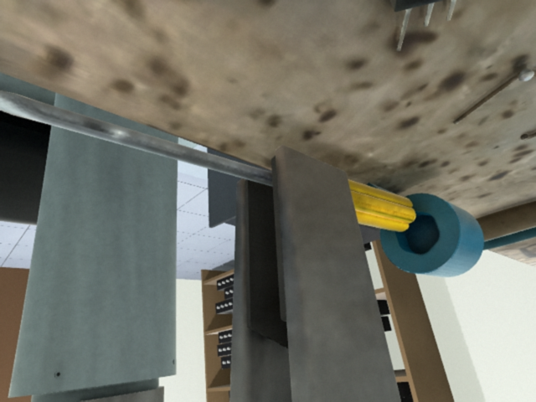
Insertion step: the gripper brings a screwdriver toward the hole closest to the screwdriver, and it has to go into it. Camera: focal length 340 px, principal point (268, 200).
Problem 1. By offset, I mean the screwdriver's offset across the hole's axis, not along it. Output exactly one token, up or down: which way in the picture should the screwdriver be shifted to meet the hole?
down
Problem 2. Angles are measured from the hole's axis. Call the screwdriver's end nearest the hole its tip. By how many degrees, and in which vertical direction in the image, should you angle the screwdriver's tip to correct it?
3° down
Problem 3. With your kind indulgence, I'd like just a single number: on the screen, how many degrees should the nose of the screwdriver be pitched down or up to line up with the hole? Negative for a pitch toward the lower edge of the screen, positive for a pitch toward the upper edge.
-3°
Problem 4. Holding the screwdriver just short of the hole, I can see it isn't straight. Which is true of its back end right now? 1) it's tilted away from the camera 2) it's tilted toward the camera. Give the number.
1
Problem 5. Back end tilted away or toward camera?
away
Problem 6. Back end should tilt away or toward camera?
toward
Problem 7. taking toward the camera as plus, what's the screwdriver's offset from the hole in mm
-8.8 mm
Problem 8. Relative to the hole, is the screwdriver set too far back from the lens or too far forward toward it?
Too far back from the lens, 8.8 mm.
